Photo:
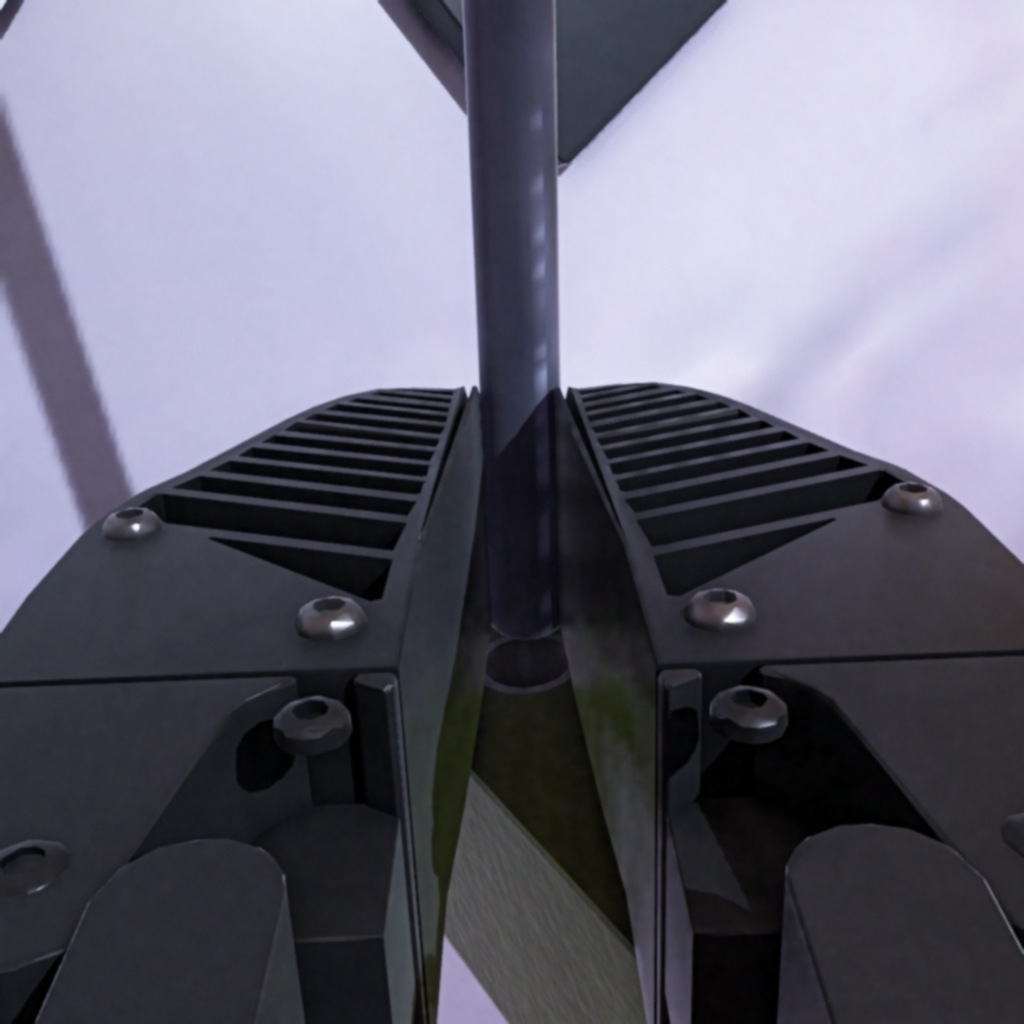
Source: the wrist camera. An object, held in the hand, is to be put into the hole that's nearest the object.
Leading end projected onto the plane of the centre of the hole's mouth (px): [528, 637]
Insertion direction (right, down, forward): [0.11, 0.88, 0.46]
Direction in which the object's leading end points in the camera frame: [0.03, 0.91, 0.41]
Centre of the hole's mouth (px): [527, 661]
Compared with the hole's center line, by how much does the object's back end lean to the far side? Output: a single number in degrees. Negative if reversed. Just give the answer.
+3
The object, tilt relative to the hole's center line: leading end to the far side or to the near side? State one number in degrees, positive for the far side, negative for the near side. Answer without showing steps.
-3
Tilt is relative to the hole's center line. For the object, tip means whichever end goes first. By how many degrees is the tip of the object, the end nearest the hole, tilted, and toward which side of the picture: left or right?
5° to the left
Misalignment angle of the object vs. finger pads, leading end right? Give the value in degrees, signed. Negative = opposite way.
0
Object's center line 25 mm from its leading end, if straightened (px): [500, 410]
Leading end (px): [526, 624]
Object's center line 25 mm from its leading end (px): [520, 404]
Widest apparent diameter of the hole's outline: 87 px
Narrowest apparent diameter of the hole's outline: 50 px
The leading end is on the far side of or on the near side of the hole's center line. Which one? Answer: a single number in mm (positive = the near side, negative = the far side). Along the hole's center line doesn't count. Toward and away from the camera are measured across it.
-4
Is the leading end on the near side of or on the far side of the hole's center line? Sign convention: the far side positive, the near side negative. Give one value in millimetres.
+4
